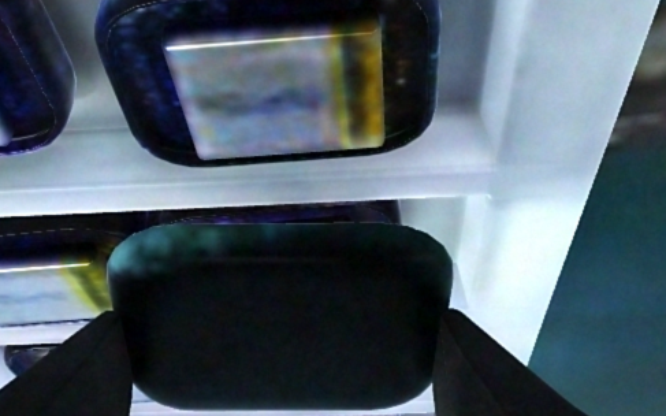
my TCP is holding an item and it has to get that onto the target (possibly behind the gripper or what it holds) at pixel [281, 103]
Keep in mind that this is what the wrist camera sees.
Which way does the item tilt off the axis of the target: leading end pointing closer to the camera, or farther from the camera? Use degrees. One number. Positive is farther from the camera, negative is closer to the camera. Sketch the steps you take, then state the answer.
If it were straight, the item would be seen about 66° from end-on
It's seen about 53° from end-on
Its tail end leans 66 - 53 = 13° closer to the camera, so its leading end points farther from the camera
Answer: +13

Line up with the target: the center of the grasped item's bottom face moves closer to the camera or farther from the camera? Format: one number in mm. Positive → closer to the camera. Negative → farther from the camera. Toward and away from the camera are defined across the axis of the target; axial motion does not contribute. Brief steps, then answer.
Leading end at [281, 319], target at [281, 103]
Gap along the axis ≈ 23.3 mm
Pushed straight on, it lands at [280, 179]
Its miss has a component of 75.9 px farther from the camera
Scale that way ≈ 3.95 px/mm
Offset = 75.9 / 3.95 = 19.2 mm
Answer: +19.2

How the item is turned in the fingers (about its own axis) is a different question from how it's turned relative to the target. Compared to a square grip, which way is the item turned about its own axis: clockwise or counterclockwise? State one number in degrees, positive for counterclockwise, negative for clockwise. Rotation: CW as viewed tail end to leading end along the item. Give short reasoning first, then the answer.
Across its leading end, its midline runs from [116, 320] to [446, 318]
Square in the fingers, that would run from [116, 320] to [446, 318]
So it's rolled about 0°
Answer: 0

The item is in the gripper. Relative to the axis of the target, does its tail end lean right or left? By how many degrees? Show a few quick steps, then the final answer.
Leading end at [281, 319]
10 mm back along its center line: [280, 383]
If it were straight, that would be at [282, 391]
The difference has a component of 1.5 px left
At about 7.63 px/mm, that's 1.5 / 7.63 = 0.2 mm
Its tail end leans asin(0.2 / 10) = 1° that way, so its leading end points right
Answer: left, 1°

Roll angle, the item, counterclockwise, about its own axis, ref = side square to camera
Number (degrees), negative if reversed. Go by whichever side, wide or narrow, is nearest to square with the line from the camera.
+2

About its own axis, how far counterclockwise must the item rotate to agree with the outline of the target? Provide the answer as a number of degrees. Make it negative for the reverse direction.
+6

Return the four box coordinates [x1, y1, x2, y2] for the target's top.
[157, 28, 386, 165]

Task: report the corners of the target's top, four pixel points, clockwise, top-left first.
[157, 48], [382, 28], [386, 151], [197, 165]

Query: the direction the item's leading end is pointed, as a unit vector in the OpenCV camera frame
[0.00, -0.58, 0.82]

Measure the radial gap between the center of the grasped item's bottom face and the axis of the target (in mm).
19.2 mm
